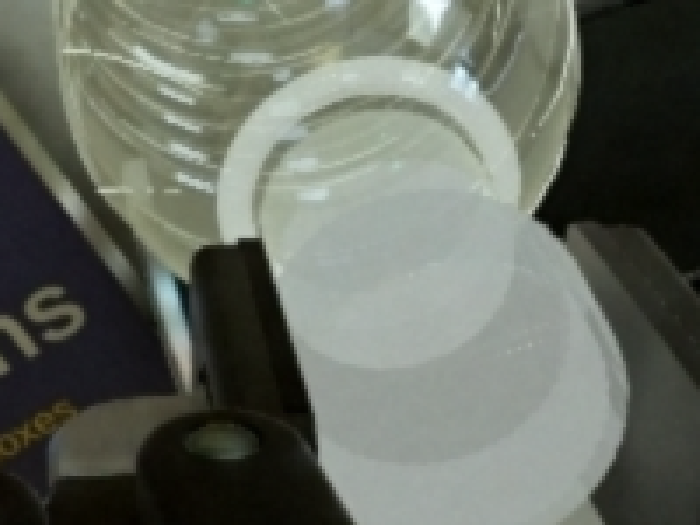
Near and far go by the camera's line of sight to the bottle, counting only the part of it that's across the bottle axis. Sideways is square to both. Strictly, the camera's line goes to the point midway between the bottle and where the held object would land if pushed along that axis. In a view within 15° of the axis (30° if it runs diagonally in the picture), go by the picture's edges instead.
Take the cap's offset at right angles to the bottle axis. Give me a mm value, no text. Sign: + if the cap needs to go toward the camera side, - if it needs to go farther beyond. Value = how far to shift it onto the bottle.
-5

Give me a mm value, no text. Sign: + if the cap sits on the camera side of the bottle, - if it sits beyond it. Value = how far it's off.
5

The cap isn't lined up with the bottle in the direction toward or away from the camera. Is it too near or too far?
Too near

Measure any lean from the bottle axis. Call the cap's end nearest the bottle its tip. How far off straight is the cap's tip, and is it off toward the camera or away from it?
3.8°, away from the camera

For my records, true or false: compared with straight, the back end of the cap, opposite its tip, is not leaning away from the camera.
True

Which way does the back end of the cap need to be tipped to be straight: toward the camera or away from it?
The back end needs to be tipped away from the camera.
